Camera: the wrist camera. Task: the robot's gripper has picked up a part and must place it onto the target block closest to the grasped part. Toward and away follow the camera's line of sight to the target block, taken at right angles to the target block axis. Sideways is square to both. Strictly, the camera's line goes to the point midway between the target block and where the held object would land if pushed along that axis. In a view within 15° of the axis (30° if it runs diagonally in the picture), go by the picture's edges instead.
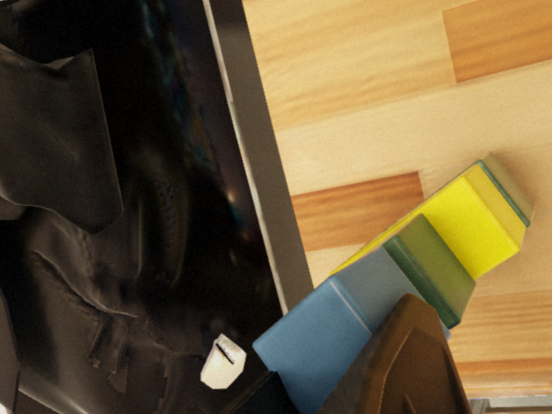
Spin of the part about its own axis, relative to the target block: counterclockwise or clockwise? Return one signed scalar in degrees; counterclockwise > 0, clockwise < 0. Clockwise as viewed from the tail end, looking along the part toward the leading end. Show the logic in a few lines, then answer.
Across its leading end, its midline runs from (345, 275) to (413, 363)
Matched to the target block, that would run from (347, 273) to (410, 365)
So it's rolled about 4° counterclockwise
Answer: 4
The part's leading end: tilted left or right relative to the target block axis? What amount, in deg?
5° right
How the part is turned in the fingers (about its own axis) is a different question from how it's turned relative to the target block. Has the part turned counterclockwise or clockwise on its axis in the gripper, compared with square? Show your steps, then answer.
Across its leading end, its midline runs from (345, 275) to (413, 363)
Square in the fingers, that would run from (354, 269) to (403, 368)
So it's rolled about 13° counterclockwise
Answer: counterclockwise
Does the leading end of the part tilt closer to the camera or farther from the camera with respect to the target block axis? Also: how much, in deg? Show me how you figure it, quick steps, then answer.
Leading end at (378, 318)
20 mm back along its center line: (345, 349)
If it were straight, that would be at (350, 354)
The difference has a component of 0.8 px closer to the camera
At about 3.62 px/mm, that's 0.8 / 3.62 = 0.2 mm
Its tail end leans asin(0.2 / 20) = 1° that way, so its leading end points farther from the camera
Answer: 1° farther
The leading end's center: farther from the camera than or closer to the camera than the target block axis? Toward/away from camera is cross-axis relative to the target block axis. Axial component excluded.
farther
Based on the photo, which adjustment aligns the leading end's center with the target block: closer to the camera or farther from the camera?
closer
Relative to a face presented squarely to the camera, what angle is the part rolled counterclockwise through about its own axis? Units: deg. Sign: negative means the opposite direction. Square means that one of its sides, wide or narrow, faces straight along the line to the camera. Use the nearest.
-4
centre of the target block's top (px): (387, 306)
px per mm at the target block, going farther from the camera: 3.2
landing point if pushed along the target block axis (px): (383, 312)
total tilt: 5°
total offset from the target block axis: 2.3 mm
